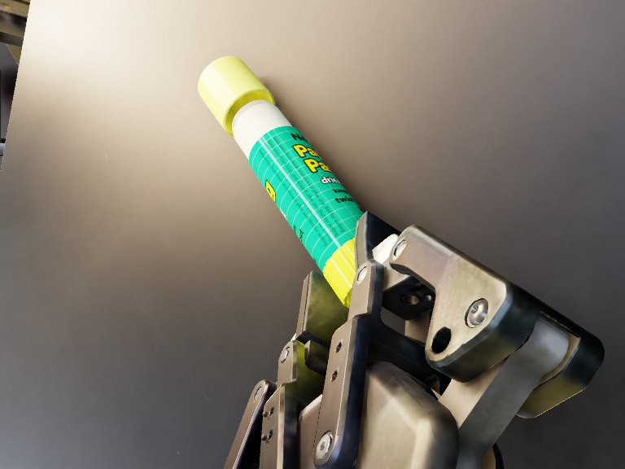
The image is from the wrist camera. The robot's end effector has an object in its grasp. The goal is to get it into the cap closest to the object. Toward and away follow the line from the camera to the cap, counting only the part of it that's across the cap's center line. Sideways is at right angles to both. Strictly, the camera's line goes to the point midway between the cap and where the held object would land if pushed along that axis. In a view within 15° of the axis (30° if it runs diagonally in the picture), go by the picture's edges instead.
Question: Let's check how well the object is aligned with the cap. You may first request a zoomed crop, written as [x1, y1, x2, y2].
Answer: [170, 80, 420, 330]
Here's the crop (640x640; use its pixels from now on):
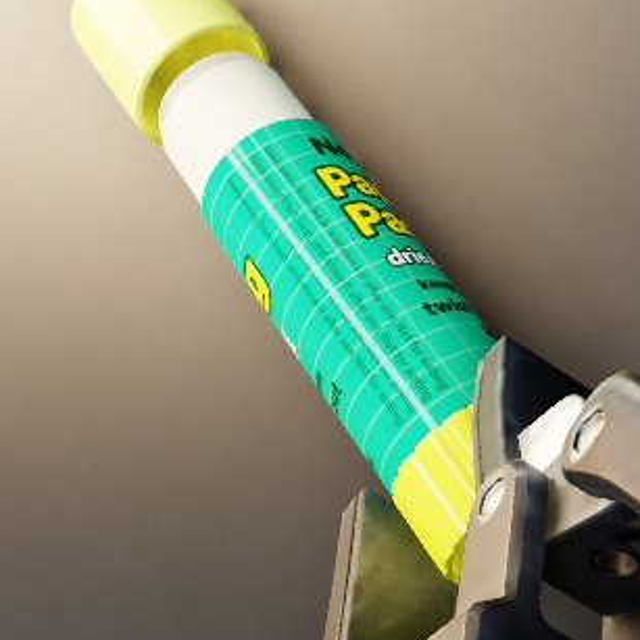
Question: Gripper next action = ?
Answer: Tilt the object's rear end 3° away from the camera, pivoting on its leading end. Shift the object 1.9 mm toward the camera. Then slide it straight in.
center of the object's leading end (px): (213, 102)
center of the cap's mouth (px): (204, 88)
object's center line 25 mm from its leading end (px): (272, 182)
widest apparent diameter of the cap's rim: 139 px
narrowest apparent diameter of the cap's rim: 93 px
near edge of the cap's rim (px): (173, 49)
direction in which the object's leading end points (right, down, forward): [-0.51, -0.72, 0.47]
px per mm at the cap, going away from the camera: 3.4
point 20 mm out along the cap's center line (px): (255, 152)
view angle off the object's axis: 47°
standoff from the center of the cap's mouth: 2.5 mm
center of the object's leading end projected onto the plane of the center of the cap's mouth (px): (207, 94)
